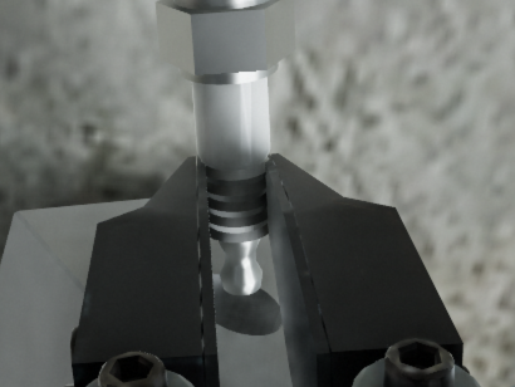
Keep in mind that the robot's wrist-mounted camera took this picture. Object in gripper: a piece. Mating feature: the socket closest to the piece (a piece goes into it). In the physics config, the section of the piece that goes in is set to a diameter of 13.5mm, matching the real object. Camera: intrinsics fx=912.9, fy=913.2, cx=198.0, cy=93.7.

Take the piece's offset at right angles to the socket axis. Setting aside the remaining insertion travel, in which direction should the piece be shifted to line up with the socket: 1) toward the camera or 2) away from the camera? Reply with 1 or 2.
2
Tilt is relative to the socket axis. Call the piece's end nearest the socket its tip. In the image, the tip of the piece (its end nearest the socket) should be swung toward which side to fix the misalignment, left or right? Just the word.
left
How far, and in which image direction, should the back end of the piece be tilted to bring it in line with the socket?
21° to the right
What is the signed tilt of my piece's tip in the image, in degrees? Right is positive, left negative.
21°
